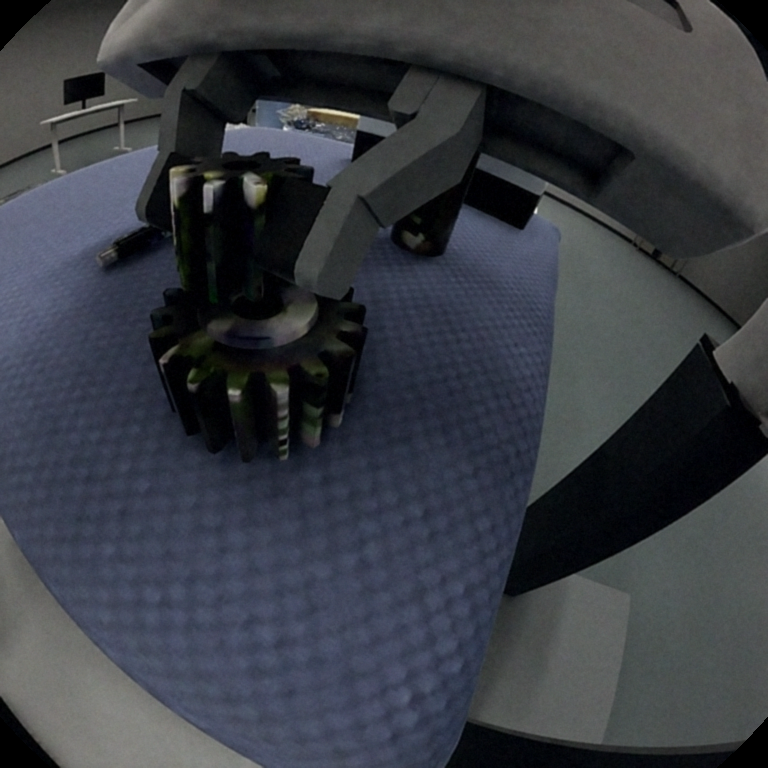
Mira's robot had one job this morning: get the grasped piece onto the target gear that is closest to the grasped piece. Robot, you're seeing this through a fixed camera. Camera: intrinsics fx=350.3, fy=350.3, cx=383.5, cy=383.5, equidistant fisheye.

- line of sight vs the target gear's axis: 55°
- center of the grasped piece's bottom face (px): (239, 267)
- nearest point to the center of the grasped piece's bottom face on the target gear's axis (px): (257, 290)
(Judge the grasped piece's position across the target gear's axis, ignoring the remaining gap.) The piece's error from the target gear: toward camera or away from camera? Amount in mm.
Away from camera, 10.3 mm.
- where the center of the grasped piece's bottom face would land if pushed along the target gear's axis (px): (239, 276)
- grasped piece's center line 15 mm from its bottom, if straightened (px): (239, 208)
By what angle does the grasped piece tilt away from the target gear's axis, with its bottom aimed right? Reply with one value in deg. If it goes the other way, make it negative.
0
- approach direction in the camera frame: [-0.22, 0.66, 0.72]
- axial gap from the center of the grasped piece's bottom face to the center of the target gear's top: 2.5 mm
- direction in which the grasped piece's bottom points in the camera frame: [-0.23, 0.65, 0.72]
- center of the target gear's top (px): (257, 300)
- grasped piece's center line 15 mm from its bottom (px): (239, 208)
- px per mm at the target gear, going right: 4.5
